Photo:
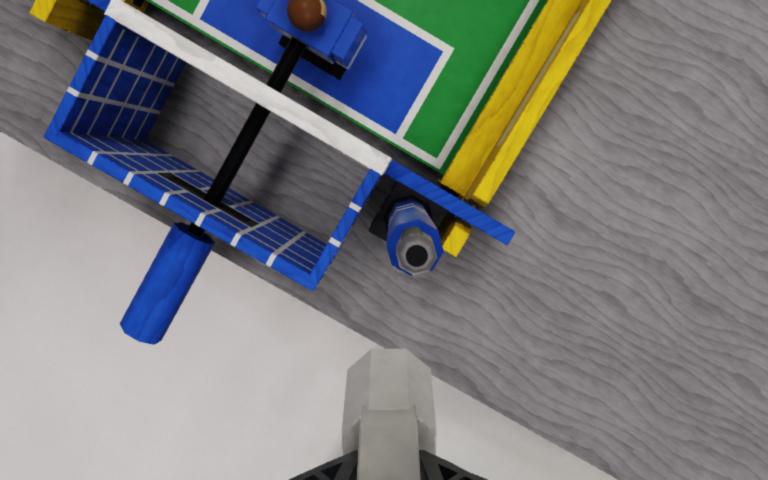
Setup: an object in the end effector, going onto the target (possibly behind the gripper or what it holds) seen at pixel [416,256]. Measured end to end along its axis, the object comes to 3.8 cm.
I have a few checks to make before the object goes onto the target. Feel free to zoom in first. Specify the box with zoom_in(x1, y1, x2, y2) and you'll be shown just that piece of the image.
zoom_in(200, 90, 590, 480)
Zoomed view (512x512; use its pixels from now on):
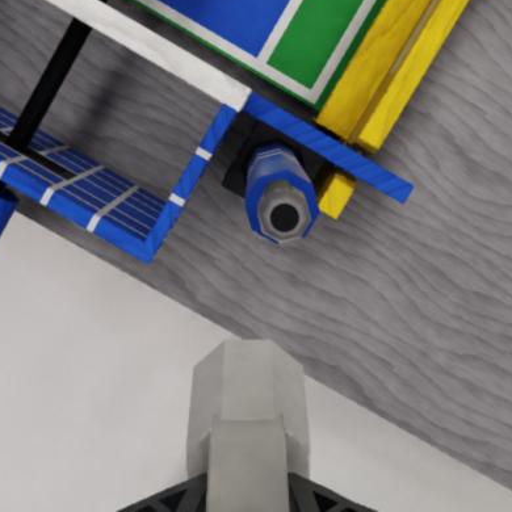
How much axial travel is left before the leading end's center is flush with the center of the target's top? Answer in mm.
Hard to tell when looking along the axis: about 0 to 13 mm. A look from the side would help.
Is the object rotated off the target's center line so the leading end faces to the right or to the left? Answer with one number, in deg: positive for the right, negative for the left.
-1
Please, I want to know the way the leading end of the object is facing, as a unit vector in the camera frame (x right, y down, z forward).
[0.01, -0.43, 0.90]
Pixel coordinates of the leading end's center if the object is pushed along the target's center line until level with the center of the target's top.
(248, 365)
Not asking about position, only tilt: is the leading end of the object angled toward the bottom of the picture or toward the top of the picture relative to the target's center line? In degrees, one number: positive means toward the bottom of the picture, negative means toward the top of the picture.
-19
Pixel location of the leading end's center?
(248, 383)
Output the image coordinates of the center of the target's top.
(284, 217)
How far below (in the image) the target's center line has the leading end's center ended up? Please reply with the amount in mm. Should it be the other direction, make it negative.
23.5
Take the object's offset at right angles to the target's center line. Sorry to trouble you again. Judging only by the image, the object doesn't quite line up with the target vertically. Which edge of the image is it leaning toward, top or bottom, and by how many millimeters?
Bottom, 23.5 mm
